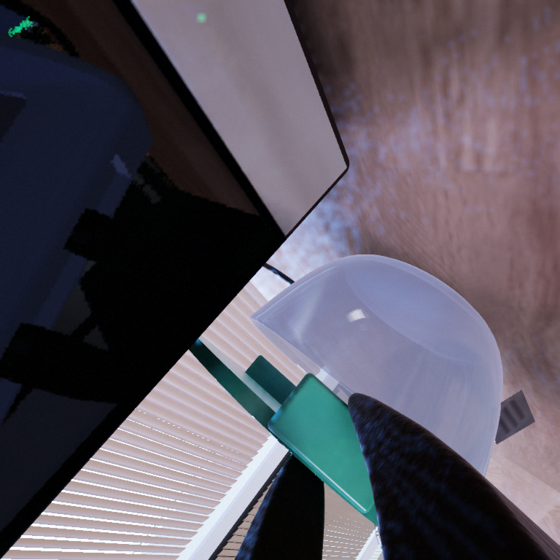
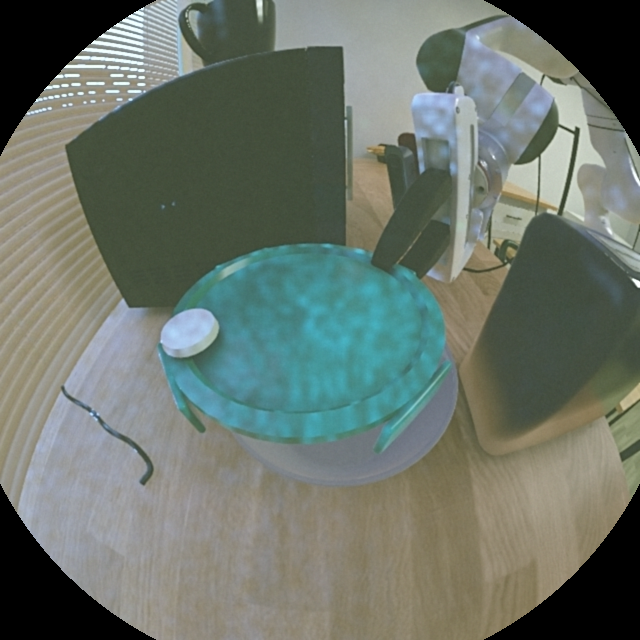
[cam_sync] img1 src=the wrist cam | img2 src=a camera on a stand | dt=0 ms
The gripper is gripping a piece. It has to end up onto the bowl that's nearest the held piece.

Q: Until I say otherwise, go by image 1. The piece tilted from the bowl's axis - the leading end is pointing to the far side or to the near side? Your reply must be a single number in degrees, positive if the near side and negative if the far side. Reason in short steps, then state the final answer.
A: If it were straight, the piece would be seen about 89° from end-on
It's seen about 86° from end-on
Its tail end leans 89 - 86 = 3° to the near side, so its leading end points to the far side
Answer: -3

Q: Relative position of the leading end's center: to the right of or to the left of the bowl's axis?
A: Left
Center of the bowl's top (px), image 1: [343, 399]
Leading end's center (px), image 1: [303, 384]
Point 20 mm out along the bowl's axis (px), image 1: [321, 429]
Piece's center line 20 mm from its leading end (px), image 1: [281, 413]
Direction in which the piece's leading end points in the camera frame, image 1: [0.65, -0.72, 0.26]
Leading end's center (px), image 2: [304, 333]
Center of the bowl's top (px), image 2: [338, 357]
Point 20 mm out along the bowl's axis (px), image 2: [338, 332]
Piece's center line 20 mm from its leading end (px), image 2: [302, 305]
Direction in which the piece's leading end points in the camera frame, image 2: [0.01, 0.76, 0.65]
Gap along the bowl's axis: 8.1 mm
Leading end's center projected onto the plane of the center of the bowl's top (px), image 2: [305, 343]
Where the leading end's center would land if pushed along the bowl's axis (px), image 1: [312, 373]
